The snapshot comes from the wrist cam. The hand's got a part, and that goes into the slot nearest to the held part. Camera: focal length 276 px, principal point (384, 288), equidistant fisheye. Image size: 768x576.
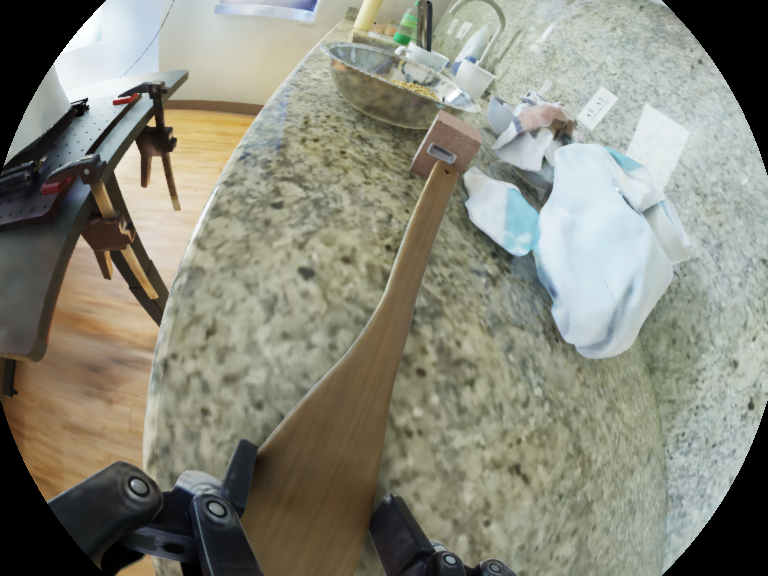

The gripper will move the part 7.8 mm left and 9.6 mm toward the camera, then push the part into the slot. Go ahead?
No. Swing the part's back end 6° right, pivoting on its leading end. Twist it 9° counterclockwise, as seen from its back end. Then make that move, and slide it straight in.
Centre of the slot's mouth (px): (441, 153)
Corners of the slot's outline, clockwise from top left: (432, 143), (455, 155), (450, 164), (427, 152)
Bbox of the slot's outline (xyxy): [427, 143, 455, 164]
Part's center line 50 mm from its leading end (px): (437, 192)
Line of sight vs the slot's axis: 24°
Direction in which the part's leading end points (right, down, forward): [0.34, -0.75, 0.57]
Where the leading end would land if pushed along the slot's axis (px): (448, 163)
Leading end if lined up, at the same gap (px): (441, 157)
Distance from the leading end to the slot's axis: 12.3 mm
